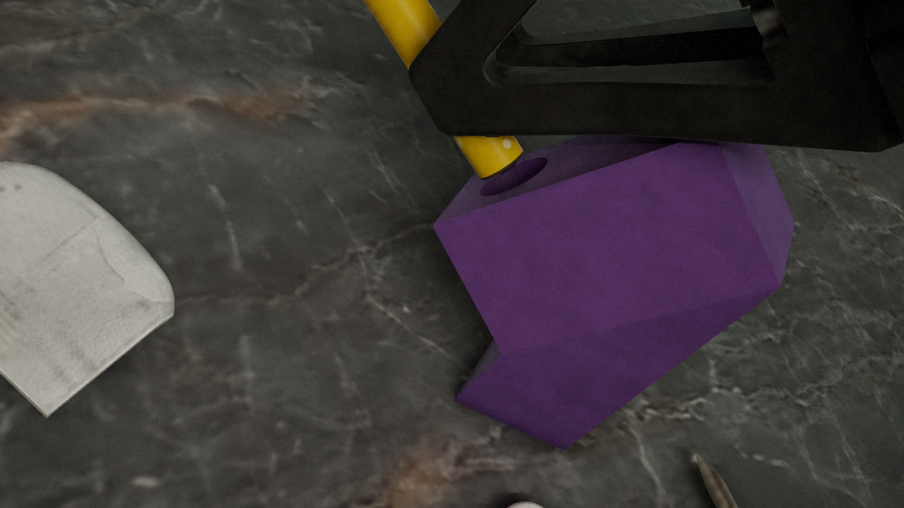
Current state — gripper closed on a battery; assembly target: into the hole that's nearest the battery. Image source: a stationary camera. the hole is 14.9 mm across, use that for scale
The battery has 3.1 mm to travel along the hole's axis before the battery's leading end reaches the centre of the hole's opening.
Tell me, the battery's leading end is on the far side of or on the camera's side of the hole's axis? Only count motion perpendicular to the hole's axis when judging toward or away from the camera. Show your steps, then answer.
Leading end at (504, 169), hole at (513, 176)
Gap along the axis ≈ 3.1 mm
Pushed straight in, it lands at (511, 182)
Its miss has a component of 4.4 px towards the camera
Scale that way ≈ 1.36 px/mm
Offset = 4.4 / 1.36 = 3.2 mm
Final answer: Camera's side
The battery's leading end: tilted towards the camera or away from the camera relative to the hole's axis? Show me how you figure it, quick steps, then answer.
If it were straight, the battery would be seen about 75° from end-on
It's seen about 78° from end-on
Its rear end leans 78 - 75 = 3° away from the camera, so its leading end points towards the camera
Final answer: Towards
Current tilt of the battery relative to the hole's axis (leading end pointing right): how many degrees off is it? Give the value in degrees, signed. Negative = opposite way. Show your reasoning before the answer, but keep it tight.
Leading end at (504, 169)
30 mm back along its center line: (420, 38)
If it were straight, that would be at (434, 31)
The difference has a component of 15.8 px left
At about 5.34 px/mm, that's 15.8 / 5.34 = 3.0 mm
Its rear end leans asin(3.0 / 30) = 6° that way, so its leading end points right
Final answer: 6
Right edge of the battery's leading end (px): (526, 155)
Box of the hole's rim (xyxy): [479, 157, 547, 196]
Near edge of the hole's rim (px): (518, 185)
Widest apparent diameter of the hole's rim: 75 px
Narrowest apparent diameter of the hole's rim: 20 px
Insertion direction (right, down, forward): [0.46, 0.84, 0.30]
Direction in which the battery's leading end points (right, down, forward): [0.54, 0.80, 0.24]
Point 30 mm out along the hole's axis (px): (444, 41)
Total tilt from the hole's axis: 7°
